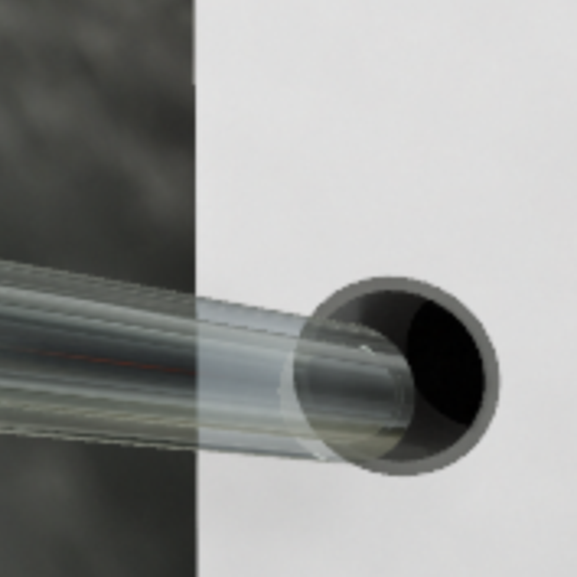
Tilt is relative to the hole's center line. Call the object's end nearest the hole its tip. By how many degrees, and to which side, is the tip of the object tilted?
10.1° to the right

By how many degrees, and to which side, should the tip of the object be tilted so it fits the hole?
10.1° to the left

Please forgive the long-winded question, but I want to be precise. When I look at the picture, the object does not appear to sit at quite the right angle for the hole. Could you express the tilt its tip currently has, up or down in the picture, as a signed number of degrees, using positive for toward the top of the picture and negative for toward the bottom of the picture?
-6.0°
